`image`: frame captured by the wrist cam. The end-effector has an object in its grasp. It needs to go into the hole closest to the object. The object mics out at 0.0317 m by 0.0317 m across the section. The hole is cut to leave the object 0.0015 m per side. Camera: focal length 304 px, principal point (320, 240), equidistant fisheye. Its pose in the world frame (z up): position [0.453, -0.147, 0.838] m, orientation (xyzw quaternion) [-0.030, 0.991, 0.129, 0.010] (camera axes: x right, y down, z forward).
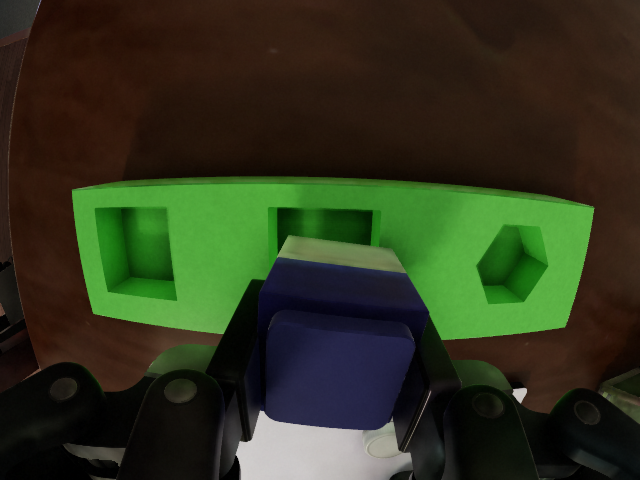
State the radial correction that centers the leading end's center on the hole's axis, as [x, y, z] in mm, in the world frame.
[3.8, -7.6, 0.0]
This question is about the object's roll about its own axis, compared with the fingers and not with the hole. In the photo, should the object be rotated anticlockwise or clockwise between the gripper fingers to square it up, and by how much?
It should be rotated 3° anticlockwise between the fingers.
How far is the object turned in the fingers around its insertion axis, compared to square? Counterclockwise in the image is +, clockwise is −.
-3°
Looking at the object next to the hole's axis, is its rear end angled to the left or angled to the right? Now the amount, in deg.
0°
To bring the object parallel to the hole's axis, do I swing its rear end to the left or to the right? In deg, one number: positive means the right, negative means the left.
0
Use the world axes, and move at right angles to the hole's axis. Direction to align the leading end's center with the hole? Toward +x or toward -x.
+x
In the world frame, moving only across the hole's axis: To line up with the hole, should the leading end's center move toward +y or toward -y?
-y
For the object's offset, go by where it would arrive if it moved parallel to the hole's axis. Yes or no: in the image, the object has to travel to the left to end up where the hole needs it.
Yes
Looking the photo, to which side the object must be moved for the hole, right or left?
Left
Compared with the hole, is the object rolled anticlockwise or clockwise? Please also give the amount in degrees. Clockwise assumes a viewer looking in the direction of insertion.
clockwise, 6°
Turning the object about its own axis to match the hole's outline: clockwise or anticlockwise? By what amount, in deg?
anticlockwise, 6°
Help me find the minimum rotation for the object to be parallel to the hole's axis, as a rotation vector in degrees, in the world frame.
[1, 0, 0]
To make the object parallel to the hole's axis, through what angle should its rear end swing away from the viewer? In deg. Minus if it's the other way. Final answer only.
-1
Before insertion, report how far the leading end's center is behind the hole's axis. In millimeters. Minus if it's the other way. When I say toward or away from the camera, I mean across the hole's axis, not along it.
+7.8
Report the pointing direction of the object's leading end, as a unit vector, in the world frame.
[-0.01, -0.02, -1.00]
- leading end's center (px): (333, 289)
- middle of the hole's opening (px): (322, 262)
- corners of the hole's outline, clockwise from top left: (267, 207), (381, 210), (372, 312), (270, 308)
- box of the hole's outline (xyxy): [267, 207, 381, 312]
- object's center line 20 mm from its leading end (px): (333, 322)
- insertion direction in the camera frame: [0.03, -0.26, 0.97]
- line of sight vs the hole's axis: 19°
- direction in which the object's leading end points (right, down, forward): [0.04, -0.28, 0.96]
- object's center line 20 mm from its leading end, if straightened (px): (334, 321)
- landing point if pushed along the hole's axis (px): (333, 285)
